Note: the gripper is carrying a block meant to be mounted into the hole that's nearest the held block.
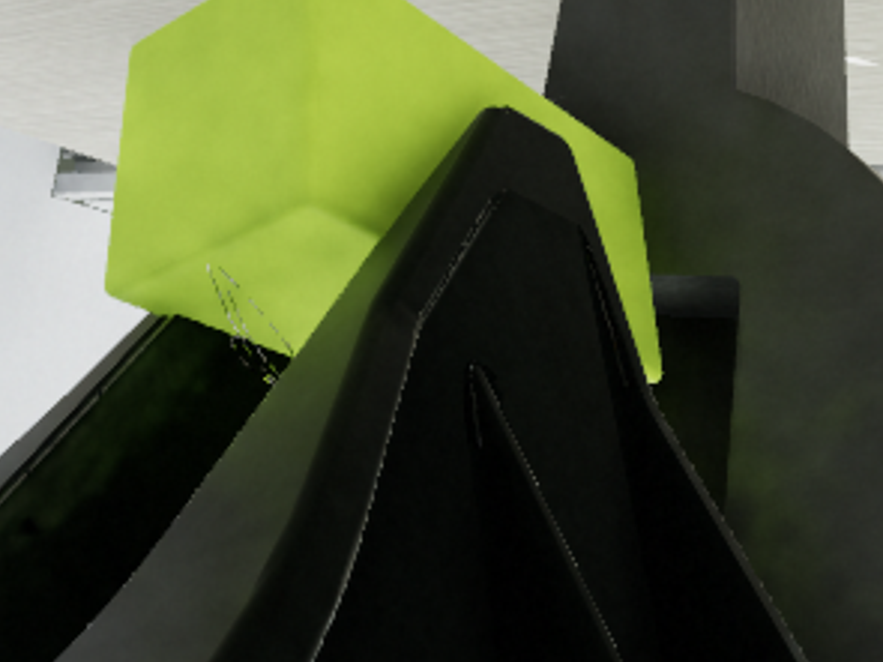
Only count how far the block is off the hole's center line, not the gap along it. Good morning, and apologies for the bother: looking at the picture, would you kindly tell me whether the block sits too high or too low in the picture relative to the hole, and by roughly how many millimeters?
Too high, by 10.8 mm
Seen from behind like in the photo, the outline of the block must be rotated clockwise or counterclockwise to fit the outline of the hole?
clockwise
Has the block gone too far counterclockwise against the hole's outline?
Yes
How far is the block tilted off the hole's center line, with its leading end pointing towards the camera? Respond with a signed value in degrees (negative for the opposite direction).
+7.2
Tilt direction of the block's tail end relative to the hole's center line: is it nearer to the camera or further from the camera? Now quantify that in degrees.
further, 7.2 deg
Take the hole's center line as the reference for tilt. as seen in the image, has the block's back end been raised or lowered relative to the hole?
it's been raised.
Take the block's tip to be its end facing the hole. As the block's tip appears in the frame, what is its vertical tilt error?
Tip tilted down
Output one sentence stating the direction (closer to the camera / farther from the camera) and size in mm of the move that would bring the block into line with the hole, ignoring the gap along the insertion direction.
Move it 7.4 mm closer to the camera.
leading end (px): (555, 298)
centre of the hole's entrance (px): (600, 416)
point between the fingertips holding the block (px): (369, 140)
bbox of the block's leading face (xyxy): [463, 157, 667, 439]
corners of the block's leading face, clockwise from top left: (463, 228), (636, 157), (667, 382), (473, 439)
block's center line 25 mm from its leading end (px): (406, 218)
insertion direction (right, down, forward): [0.58, 0.27, 0.77]
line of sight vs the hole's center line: 28.7 deg
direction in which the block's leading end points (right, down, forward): [0.64, 0.39, 0.66]
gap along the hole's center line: 2.7 mm
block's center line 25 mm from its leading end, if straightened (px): (421, 251)
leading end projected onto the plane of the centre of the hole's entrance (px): (567, 302)
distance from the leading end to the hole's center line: 13.1 mm
